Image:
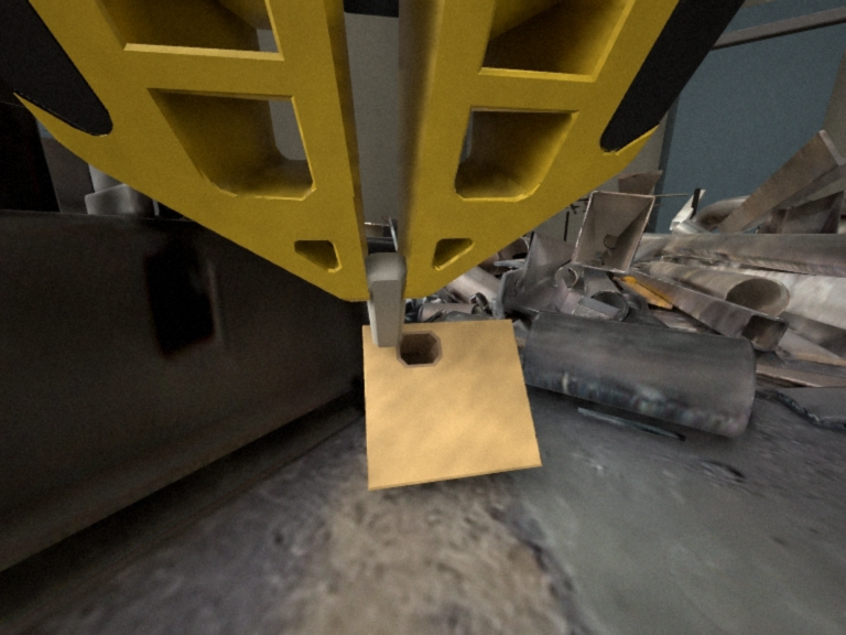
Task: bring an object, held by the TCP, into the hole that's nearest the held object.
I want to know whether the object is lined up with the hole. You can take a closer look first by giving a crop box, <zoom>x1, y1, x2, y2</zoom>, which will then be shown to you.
<zoom>300, 230, 460, 390</zoom>
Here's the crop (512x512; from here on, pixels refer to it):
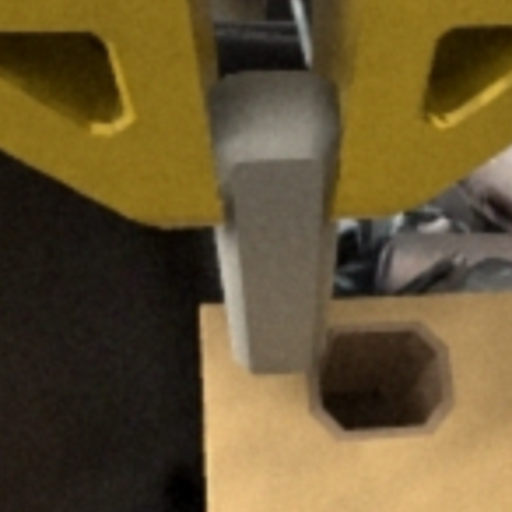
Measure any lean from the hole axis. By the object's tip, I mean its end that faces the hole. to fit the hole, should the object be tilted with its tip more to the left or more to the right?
left
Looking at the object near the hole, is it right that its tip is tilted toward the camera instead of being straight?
Yes
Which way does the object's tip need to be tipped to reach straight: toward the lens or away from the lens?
Away from the lens, by 2°.
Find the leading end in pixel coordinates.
(279, 349)
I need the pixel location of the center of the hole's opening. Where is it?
(380, 379)
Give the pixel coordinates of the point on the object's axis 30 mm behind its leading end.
(275, 153)
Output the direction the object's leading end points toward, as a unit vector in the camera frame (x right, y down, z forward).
[-0.10, 0.41, 0.91]
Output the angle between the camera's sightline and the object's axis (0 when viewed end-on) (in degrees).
20 degrees
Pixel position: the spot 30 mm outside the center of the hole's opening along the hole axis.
(459, 241)
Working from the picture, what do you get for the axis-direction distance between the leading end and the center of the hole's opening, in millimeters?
2 mm
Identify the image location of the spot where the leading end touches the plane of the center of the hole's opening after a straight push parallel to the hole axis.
(277, 357)
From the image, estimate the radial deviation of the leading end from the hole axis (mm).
9 mm
